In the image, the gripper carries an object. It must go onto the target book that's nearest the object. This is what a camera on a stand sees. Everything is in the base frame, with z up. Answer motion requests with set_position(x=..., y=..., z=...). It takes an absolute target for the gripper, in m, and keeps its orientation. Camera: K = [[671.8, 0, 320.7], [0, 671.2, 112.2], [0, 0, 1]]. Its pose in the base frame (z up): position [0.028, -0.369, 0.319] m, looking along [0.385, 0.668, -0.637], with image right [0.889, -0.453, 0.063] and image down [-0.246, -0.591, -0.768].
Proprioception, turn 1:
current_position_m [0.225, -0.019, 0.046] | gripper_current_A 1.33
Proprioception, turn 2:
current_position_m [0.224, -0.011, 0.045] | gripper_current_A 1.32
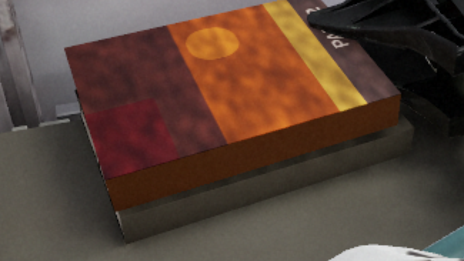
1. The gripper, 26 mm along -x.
set_position(x=0.198, y=-0.011, z=0.045)
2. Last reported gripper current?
1.32 A
